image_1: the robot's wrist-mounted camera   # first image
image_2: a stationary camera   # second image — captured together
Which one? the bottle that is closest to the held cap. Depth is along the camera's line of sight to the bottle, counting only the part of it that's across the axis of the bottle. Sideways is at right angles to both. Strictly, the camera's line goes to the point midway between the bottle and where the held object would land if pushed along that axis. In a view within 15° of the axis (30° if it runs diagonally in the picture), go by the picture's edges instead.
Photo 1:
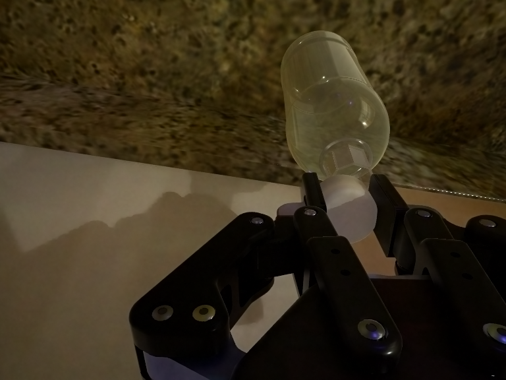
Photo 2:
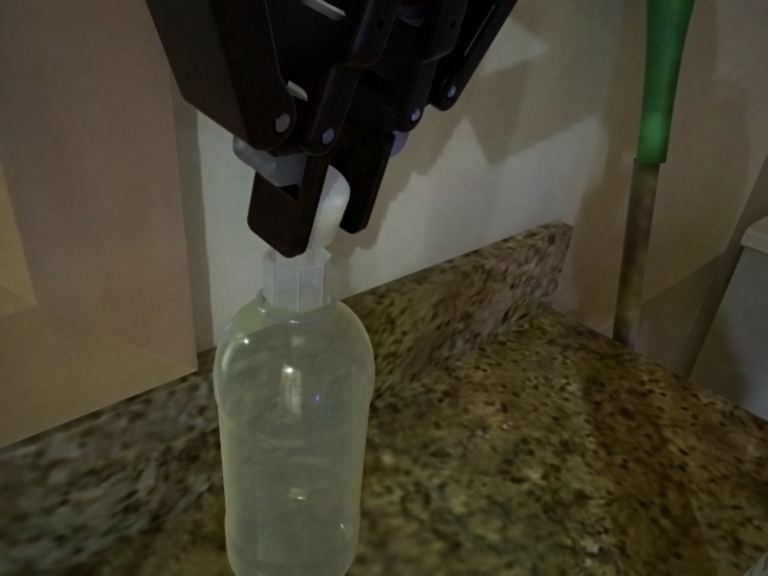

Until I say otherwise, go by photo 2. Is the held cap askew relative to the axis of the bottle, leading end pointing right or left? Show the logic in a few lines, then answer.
Leading end at (296, 222)
10 mm back along its center line: (304, 199)
If it were straight, that would be at (296, 195)
The difference has a component of 7.7 px right
At about 3.05 px/mm, that's 7.7 / 3.05 = 2.5 mm
Its tail end leans asin(2.5 / 10) = 14° that way, so its leading end points left
=> left
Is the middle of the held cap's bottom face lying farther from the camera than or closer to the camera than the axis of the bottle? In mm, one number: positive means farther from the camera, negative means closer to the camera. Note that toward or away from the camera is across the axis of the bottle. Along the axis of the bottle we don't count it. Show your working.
Photo 2: leading end at (296, 222), bottle at (297, 254)
Photo 1: leading end at (340, 201), bottle at (351, 181)
Let g be the gap along the axis, d the offset away from photo 2's camera, and s the offset to the right in photo 2
s ≈ -0.4 mm
In photo 2 it looks 10.9 mm out along the axis: 0.89 g + 0.46 d = 10.9
In photo 1 it looks -7.9 mm across the axis (right is positive): -0.92 d - 0.39 s = -7.9
Solving: g = 7.7 mm, d = 8.8 mm
=> 8.8
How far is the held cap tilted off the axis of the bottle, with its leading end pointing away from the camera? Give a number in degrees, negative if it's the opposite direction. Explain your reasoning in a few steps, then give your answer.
Leading end at (296, 222)
10 mm back along its center line: (304, 199)
If it were straight, that would be at (296, 195)
The difference has a component of 2.2 px closer to the camera
At about 1.13 px/mm, that's 2.2 / 1.13 = 1.9 mm
Its tail end leans asin(1.9 / 10) = 11° that way, so its leading end points farther from the camera
=> 11
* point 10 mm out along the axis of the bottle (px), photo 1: (355, 194)
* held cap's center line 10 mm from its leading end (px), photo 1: (343, 209)
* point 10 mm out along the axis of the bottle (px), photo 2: (297, 227)
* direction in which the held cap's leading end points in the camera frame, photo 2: [-0.36, 0.71, 0.61]
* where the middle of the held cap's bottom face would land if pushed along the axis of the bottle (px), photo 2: (296, 243)
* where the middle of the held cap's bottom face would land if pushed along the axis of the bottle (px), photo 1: (337, 191)
